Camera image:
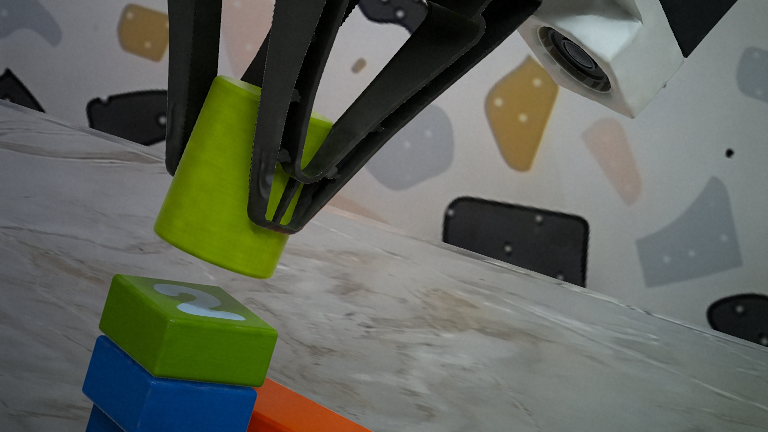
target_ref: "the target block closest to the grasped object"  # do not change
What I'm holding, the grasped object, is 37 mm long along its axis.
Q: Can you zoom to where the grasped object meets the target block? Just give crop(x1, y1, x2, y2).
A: crop(0, 100, 330, 430)
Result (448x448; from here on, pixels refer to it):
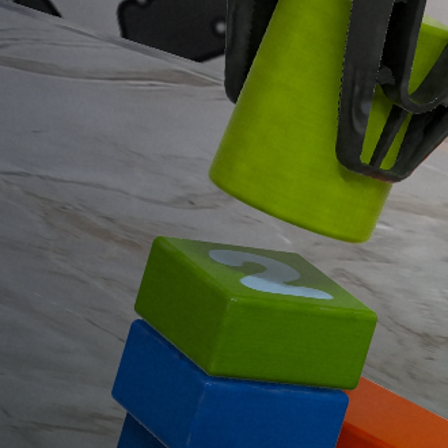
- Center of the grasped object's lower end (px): (286, 211)
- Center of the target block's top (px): (266, 273)
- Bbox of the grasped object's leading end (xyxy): [205, 176, 367, 246]
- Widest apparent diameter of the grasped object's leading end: 175 px
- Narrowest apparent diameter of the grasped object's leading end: 23 px
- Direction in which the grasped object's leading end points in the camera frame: [-0.39, 0.92, 0.10]
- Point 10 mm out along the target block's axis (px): (283, 215)
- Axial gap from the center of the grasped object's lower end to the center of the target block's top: 11 mm
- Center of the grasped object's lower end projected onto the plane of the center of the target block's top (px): (268, 273)
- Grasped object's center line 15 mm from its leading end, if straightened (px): (312, 124)

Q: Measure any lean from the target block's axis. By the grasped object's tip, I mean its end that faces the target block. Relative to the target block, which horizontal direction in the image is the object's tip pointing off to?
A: Left

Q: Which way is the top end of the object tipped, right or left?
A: It's tipped right.

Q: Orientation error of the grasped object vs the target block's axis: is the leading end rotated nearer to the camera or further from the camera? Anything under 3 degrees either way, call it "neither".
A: Nearer

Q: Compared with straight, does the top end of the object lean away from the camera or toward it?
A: away

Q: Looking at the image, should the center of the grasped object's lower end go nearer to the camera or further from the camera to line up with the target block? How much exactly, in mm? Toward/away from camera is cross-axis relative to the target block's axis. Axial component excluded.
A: 0 mm

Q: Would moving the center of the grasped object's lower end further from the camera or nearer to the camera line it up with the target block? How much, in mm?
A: 0 mm
